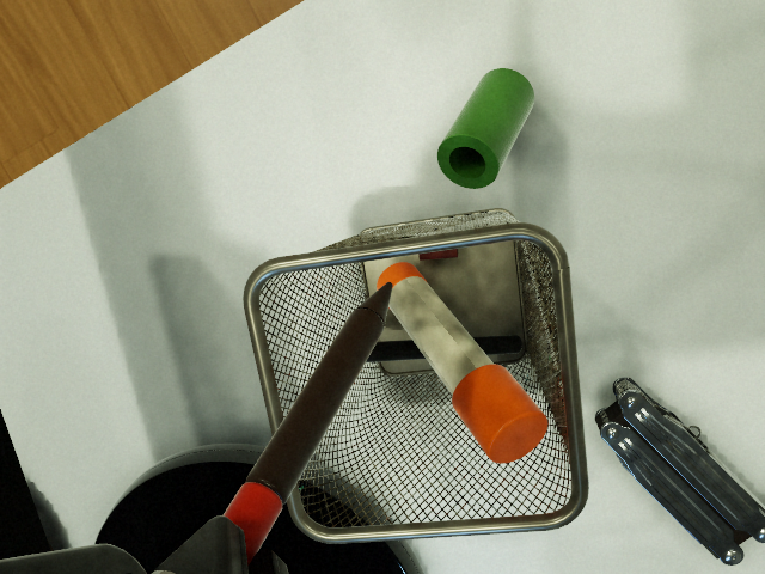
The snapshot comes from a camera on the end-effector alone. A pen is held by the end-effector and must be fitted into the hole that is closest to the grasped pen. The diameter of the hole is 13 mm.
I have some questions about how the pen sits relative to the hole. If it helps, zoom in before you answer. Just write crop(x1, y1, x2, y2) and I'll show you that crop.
crop(280, 120, 570, 410)
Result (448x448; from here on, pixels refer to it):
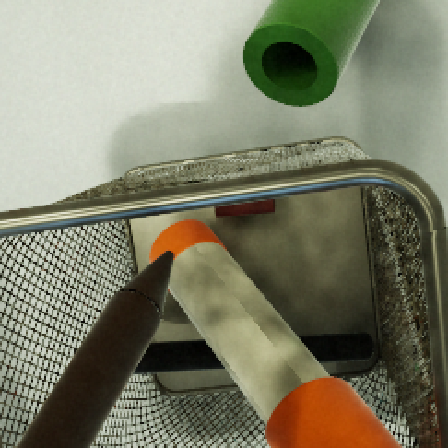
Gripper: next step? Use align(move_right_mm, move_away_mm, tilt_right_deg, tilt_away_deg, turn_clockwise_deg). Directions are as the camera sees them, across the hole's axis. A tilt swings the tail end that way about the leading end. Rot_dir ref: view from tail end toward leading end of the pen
align(2.2, -6.6, 1, 6, 0)
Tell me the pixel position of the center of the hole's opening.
(289, 66)
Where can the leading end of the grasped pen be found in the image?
(170, 253)
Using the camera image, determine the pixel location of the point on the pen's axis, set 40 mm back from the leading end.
(79, 404)
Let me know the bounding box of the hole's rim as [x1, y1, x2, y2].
[261, 41, 317, 90]
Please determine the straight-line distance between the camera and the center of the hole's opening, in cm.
23.4 cm
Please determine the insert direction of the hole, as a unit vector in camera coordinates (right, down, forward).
[0.41, -0.69, 0.59]
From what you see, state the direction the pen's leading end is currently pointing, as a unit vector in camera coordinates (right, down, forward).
[0.38, -0.63, 0.68]
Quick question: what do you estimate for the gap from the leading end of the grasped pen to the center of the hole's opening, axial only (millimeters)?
56 mm
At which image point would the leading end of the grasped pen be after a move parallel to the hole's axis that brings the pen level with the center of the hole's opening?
(269, 81)
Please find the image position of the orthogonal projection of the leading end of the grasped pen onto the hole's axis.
(190, 241)
